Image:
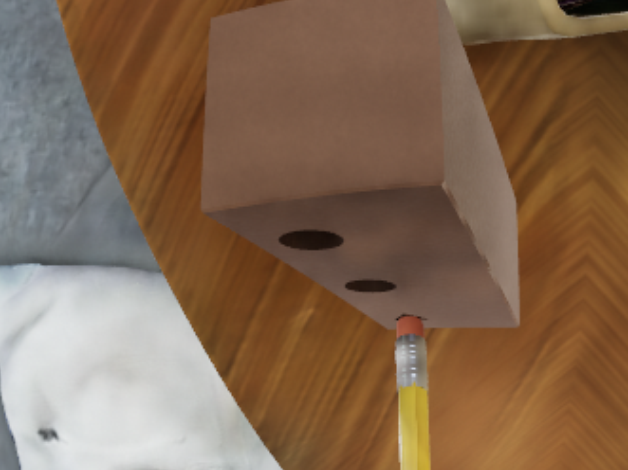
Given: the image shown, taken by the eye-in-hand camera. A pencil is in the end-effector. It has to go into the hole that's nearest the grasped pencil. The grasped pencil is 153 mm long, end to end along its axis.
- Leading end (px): (409, 321)
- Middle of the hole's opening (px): (370, 286)
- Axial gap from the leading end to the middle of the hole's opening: 8.9 mm
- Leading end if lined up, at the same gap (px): (370, 320)
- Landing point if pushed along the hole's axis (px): (409, 286)
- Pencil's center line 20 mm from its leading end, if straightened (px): (409, 401)
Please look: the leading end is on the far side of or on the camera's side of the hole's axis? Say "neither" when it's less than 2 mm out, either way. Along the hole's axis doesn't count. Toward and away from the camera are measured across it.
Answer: neither
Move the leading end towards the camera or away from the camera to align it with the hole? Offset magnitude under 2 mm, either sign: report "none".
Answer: none
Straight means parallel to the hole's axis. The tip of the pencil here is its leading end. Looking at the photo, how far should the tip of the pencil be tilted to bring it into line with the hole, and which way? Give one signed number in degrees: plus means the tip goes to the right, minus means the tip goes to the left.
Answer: 2°
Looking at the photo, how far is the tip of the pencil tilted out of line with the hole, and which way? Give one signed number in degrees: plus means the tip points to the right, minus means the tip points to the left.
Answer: -2°
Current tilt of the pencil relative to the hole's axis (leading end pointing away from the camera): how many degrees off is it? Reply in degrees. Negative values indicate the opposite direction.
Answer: 16
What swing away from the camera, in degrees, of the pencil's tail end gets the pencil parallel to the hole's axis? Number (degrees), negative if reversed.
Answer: 16
